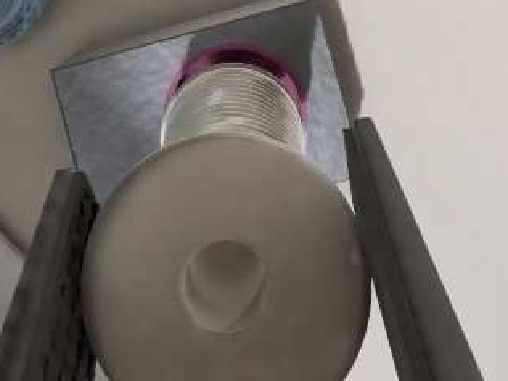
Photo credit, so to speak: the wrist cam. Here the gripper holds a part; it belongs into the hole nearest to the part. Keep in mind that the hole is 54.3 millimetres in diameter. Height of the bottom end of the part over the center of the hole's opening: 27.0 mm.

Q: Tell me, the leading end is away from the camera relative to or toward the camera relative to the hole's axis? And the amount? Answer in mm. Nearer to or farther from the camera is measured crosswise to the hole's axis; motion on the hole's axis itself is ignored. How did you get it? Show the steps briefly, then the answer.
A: Leading end at (233, 136), hole at (235, 115)
Gap along the axis ≈ 27.0 mm
Pushed straight in, it lands at (234, 114)
Its miss has a component of 1.3 px toward the camera
Scale that way ≈ 2.45 px/mm
Offset = 1.3 / 2.45 = 0.5 mm
Final answer: Toward, 0.5 mm
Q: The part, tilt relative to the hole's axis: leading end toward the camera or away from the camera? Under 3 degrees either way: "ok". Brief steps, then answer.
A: Leading end at (233, 136)
50 mm back along its center line: (231, 183)
If it were straight, that would be at (231, 199)
The difference has a component of 15.6 px toward the camera
At about 3.66 px/mm, that's 15.6 / 3.66 = 4.3 mm
Its rear end leans asin(4.3 / 50) = 5° that way, so its leading end points away from the camera
Final answer: Away
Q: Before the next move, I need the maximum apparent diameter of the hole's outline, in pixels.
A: 133 px
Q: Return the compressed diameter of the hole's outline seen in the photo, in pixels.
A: 131 px
